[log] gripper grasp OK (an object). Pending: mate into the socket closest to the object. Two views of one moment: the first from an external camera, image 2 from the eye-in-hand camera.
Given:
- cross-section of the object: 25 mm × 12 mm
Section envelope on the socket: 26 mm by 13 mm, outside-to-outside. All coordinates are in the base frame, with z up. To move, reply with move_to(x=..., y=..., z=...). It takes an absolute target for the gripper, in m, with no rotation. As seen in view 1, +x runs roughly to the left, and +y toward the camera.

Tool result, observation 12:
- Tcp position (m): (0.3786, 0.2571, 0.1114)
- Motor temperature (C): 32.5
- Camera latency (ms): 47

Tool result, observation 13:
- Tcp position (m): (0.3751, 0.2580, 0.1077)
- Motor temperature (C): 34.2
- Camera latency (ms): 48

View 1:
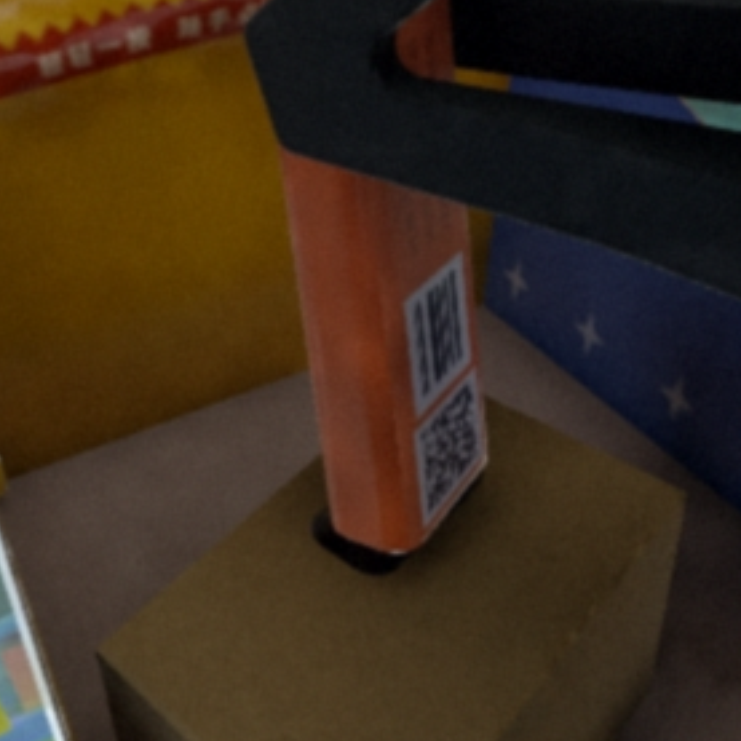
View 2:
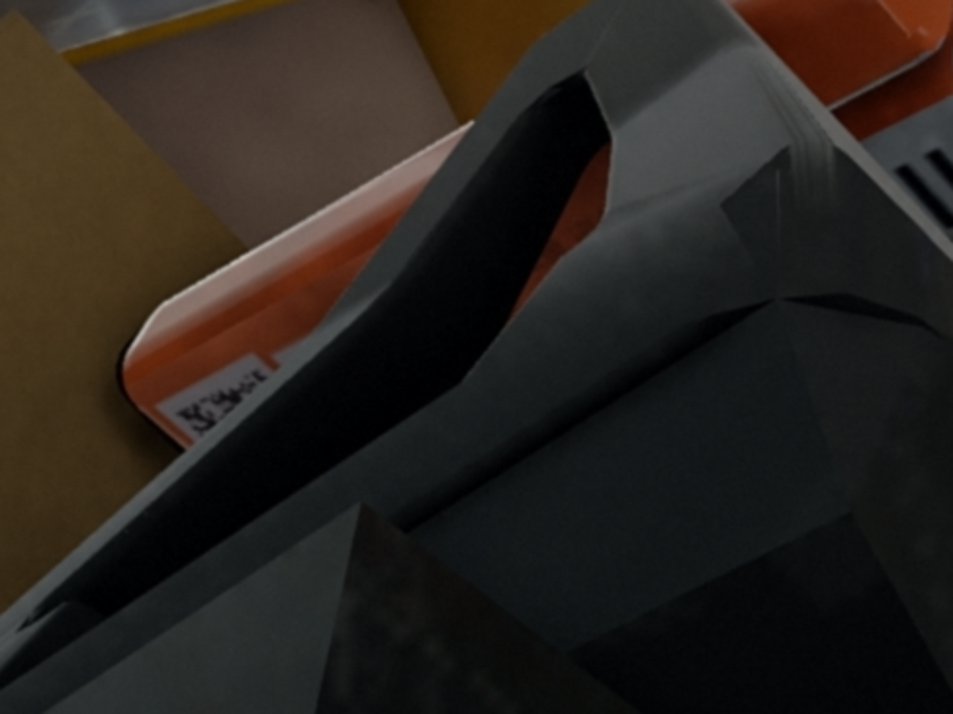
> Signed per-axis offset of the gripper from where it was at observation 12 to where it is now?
(-0.0035, 0.0009, -0.0037)
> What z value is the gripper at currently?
0.1077
